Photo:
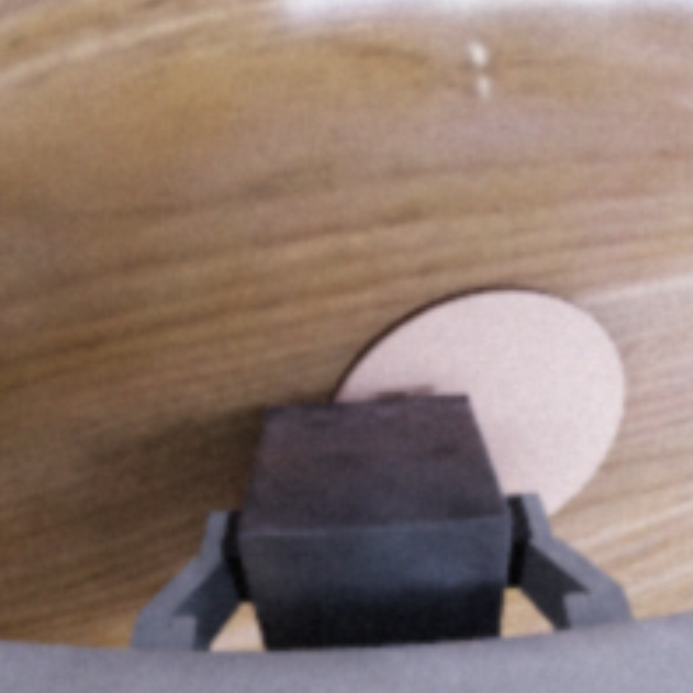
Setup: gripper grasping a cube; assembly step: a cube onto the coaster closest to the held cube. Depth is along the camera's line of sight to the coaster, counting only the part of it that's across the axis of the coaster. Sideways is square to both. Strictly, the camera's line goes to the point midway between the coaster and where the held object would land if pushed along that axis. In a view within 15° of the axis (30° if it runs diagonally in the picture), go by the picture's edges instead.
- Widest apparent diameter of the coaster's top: 324 px
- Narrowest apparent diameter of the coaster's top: 240 px
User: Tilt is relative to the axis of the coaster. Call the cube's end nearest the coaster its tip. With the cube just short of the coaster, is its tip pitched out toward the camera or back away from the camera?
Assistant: Back away from the camera
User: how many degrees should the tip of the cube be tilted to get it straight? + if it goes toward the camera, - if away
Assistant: +11°
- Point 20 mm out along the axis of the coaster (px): [507, 486]
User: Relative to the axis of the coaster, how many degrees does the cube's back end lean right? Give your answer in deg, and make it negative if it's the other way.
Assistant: -7
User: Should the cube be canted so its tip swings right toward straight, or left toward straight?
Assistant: Left
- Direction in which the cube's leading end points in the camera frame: [-0.02, -0.47, 0.88]
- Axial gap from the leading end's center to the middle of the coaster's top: 8.4 mm
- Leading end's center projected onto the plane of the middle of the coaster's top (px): [367, 466]
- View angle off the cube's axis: 35 degrees
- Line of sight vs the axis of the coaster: 44 degrees
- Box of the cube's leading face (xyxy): [266, 391, 468, 563]
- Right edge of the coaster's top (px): [625, 376]
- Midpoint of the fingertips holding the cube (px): [375, 517]
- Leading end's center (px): [373, 485]
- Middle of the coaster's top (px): [483, 442]
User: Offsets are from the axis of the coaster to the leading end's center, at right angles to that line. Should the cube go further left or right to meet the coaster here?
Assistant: right
